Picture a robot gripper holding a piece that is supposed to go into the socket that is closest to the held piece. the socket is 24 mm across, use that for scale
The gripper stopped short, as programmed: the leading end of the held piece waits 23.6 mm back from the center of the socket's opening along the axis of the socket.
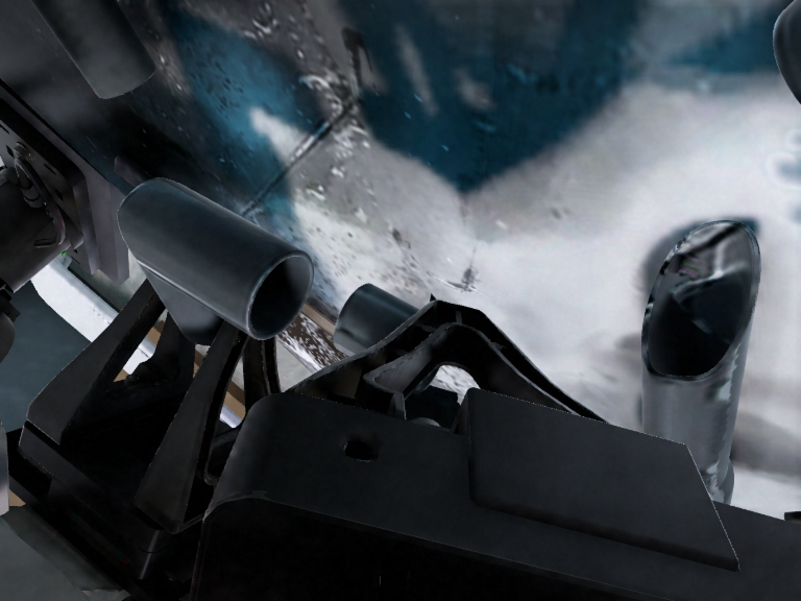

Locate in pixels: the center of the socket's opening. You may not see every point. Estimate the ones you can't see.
(282, 296)

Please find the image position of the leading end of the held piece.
(353, 315)

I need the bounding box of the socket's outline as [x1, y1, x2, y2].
[251, 256, 310, 334]

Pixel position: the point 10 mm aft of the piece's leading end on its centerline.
(384, 333)

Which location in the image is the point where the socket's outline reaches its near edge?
(261, 285)

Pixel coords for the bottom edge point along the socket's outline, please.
(259, 334)

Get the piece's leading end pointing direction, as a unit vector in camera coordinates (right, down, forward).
[-0.83, -0.44, 0.35]

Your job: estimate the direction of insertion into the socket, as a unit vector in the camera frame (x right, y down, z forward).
[-0.82, -0.45, 0.35]

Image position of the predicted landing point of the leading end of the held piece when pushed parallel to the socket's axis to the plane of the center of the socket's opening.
(284, 275)

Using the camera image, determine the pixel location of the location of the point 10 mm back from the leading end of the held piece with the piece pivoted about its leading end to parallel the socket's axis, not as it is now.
(384, 333)

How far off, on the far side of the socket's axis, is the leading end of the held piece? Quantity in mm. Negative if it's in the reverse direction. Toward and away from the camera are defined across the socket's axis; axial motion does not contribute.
-4.9
